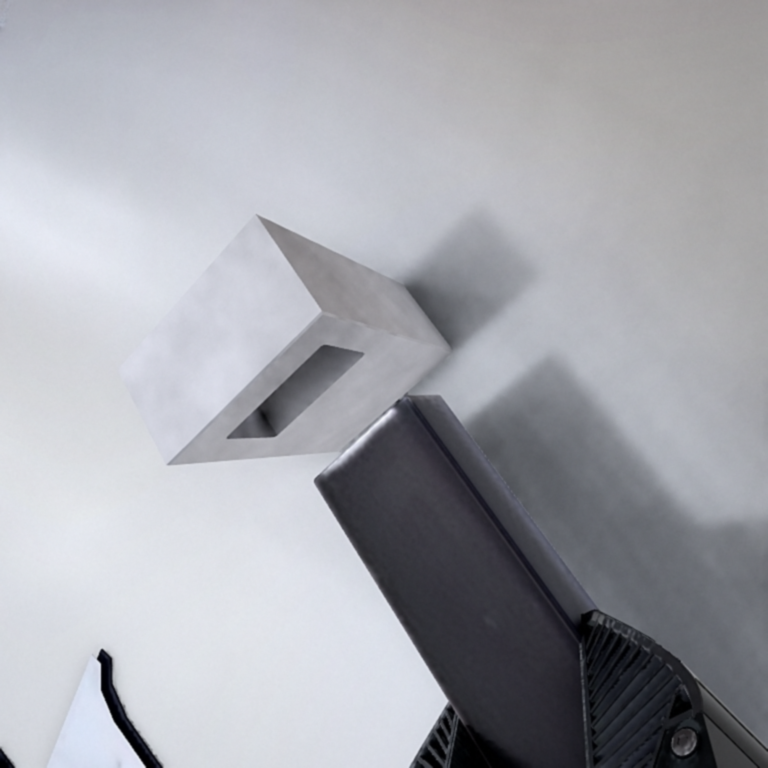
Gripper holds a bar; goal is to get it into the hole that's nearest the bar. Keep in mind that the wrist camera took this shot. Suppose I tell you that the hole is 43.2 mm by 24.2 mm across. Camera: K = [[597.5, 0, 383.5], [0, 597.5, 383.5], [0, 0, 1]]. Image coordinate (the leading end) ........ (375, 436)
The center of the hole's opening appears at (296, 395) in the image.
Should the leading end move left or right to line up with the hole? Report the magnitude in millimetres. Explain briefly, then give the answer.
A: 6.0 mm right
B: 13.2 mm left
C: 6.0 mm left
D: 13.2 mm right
Leading end at (375, 436), hole at (296, 395)
Gap along the axis ≈ 22.8 mm
Pushed straight in, it lands at (336, 377)
Its miss has a component of 43.2 px right
Scale that way ≈ 3.28 px/mm
Offset = 43.2 / 3.28 = 13.2 mm
Final answer: B

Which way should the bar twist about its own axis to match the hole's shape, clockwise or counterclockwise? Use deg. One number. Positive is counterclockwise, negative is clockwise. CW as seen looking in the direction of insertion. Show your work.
Across its leading end, its midline runs from (332, 475) to (423, 392)
Matched to the hole, that would run from (329, 476) to (425, 392)
So it's rolled about 4° counterclockwise
Final answer: -4

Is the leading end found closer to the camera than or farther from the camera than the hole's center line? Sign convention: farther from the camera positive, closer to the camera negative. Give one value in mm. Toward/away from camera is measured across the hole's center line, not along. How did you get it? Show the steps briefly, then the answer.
Leading end at (375, 436), hole at (296, 395)
Gap along the axis ≈ 22.8 mm
Pushed straight in, it lands at (336, 377)
Its miss has a component of 6.1 px farther from the camera
Scale that way ≈ 1.26 px/mm
Offset = 6.1 / 1.26 = 4.8 mm
Final answer: +4.8

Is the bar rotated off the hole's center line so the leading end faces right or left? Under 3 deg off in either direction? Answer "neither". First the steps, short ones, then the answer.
Leading end at (375, 436)
50 mm back along its center line: (475, 583)
If it were straight, that would be at (474, 584)
The difference has a component of 2.0 px right
At about 3.69 px/mm, that's 2.0 / 3.69 = 0.5 mm
Its tail end leans asin(0.5 / 50) = 1° that way, so its leading end points left
Final answer: neither

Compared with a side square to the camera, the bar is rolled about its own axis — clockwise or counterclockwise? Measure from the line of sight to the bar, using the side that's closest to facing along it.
Counterclockwise

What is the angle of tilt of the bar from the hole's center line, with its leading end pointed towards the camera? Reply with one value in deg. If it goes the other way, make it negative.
0
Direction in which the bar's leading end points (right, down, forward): [-0.55, -0.77, 0.32]
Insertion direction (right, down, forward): [-0.54, -0.78, 0.33]
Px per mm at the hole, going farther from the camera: 1.3
